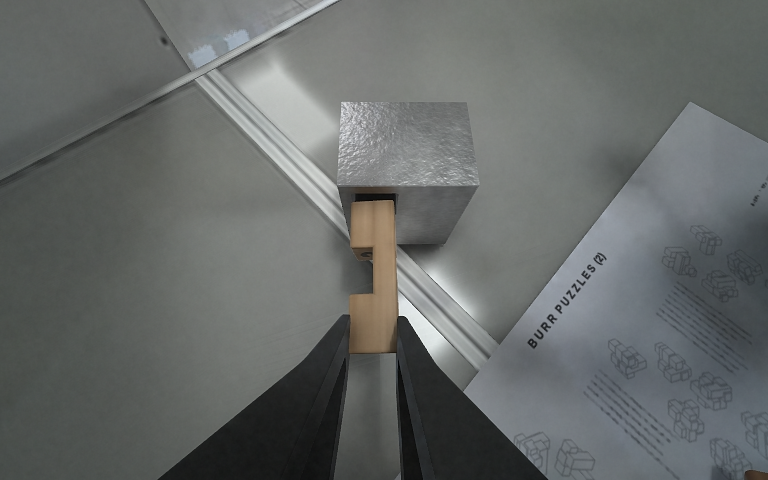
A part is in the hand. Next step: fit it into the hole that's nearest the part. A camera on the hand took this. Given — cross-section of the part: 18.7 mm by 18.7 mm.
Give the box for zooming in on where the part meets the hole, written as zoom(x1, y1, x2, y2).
zoom(280, 150, 510, 380)
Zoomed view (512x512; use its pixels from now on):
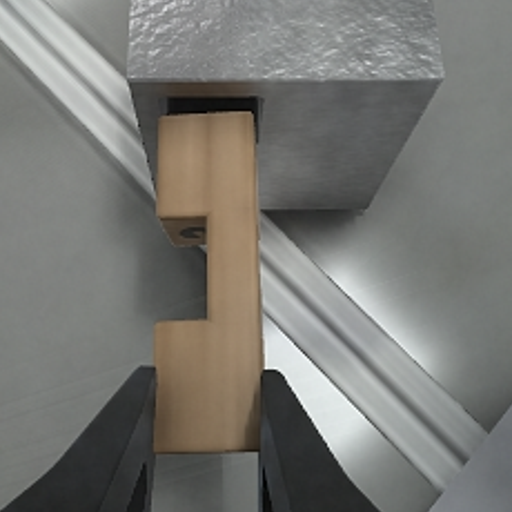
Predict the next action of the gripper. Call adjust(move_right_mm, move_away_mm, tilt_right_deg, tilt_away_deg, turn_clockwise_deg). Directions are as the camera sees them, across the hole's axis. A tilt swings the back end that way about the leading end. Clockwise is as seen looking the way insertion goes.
adjust(0.3, -0.4, 0, -1, 5)
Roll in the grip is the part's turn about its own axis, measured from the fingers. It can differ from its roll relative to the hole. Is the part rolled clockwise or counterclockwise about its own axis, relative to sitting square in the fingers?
Counterclockwise
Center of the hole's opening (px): [211, 122]
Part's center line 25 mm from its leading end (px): [211, 248]
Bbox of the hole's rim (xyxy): [157, 96, 264, 145]
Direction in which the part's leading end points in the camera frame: [-0.02, -0.93, 0.36]
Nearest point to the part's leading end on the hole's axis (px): [211, 132]
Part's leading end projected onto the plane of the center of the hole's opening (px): [210, 123]
